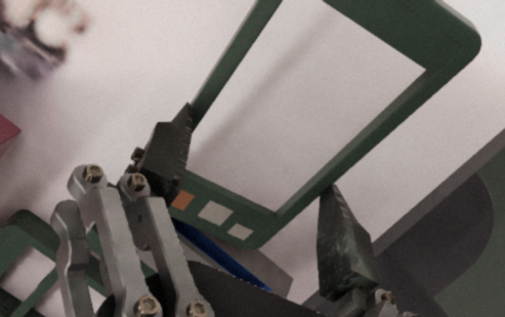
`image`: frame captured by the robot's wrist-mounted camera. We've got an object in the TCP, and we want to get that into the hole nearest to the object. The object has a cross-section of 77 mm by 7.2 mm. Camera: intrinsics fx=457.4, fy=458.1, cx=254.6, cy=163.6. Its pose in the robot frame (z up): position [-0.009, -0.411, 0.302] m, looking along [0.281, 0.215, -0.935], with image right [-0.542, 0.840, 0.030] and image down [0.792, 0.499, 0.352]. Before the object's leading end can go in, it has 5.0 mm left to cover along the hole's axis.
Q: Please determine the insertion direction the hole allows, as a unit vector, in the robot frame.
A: [0.82, -0.16, -0.55]
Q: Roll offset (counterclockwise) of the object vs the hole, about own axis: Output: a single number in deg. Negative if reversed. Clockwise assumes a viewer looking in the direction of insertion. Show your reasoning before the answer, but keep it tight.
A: Across its leading end, its midline runs from x=139, y=198 to x=249, y=247
Matched to the hole, that would run from x=144, y=189 to x=246, y=256
So it's rolled about 11° counterclockwise
Answer: 11
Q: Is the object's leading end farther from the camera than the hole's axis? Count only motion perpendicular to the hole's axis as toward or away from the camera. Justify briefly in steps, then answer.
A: Leading end at x=196, y=223, hole at x=214, y=252
Gap along the axis ≈ 5.0 mm
Pushed straight in, it lands at x=192, y=226
Its miss has a component of 8.9 px closer to the camera
Scale that way ≈ 1.45 px/mm
Offset = 8.9 / 1.45 = 6.1 mm
Answer: no
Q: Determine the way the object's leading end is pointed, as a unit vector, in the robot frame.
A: [0.91, 0.00, -0.41]
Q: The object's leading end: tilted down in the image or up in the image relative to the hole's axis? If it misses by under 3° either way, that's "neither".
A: down
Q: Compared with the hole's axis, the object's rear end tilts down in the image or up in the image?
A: up
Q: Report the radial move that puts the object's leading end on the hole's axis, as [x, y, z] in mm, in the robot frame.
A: [6.1, 18.8, 3.5]
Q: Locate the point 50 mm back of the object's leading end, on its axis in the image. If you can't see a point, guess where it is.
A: x=239, y=173
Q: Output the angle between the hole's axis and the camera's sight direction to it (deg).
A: 35°
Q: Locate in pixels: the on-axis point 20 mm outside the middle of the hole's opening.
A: x=234, y=243
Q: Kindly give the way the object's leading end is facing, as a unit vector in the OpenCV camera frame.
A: [-0.51, 0.57, 0.64]
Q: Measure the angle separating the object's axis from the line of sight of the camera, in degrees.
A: 40°
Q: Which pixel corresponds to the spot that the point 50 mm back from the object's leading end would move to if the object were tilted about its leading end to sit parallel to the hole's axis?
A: x=248, y=194
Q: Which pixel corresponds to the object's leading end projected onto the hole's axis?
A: x=219, y=250
